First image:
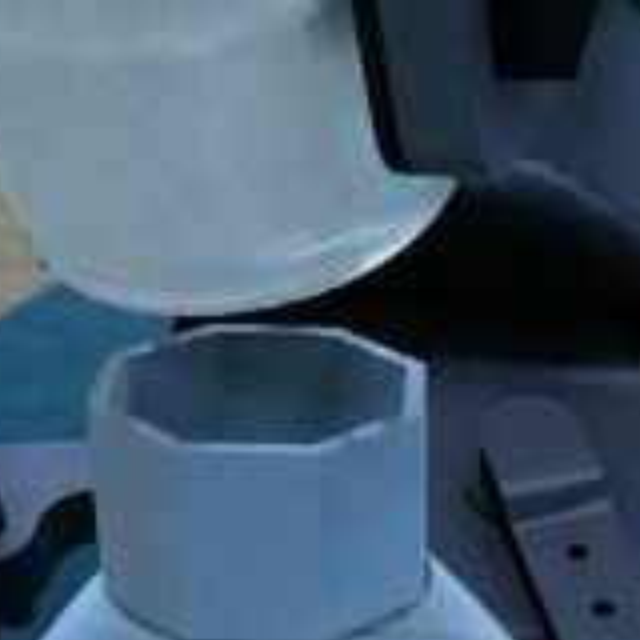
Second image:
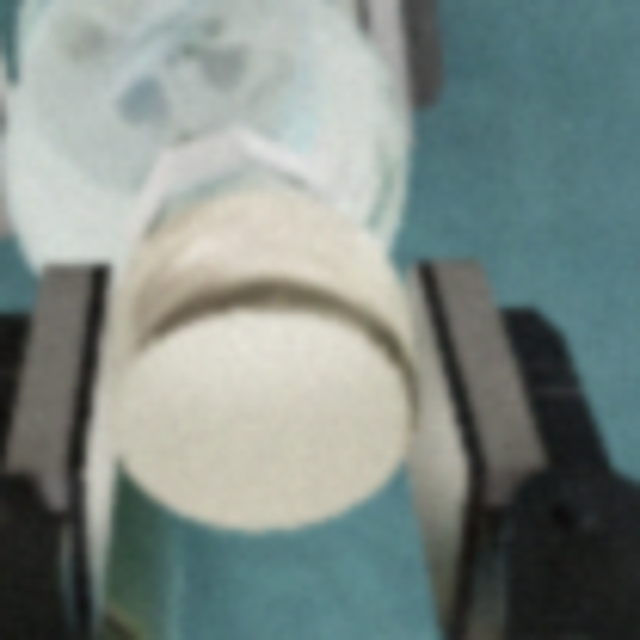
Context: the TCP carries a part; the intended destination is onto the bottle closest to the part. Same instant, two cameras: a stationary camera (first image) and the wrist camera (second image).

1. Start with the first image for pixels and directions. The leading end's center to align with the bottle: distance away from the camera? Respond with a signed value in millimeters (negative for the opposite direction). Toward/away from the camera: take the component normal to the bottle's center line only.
0.2
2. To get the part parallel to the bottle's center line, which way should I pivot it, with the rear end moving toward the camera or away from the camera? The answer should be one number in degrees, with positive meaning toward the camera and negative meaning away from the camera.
-15
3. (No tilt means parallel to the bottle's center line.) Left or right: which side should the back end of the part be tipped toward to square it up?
Right
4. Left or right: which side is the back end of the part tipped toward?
Left
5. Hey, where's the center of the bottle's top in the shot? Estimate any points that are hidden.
(261, 383)
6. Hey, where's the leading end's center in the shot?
(248, 185)
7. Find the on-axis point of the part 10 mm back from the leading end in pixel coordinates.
(210, 53)
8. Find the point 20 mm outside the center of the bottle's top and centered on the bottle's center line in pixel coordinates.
(246, 108)
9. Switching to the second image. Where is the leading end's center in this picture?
(258, 308)
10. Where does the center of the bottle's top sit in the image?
(243, 264)
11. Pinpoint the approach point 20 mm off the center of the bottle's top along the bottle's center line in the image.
(264, 323)
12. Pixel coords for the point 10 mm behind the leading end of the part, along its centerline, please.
(261, 368)
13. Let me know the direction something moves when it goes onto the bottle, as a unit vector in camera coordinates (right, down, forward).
[-0.05, -0.18, 0.98]
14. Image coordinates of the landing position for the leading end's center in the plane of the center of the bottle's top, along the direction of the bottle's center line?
(242, 265)
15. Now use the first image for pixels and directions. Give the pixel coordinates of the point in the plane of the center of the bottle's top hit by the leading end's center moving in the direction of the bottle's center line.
(259, 384)
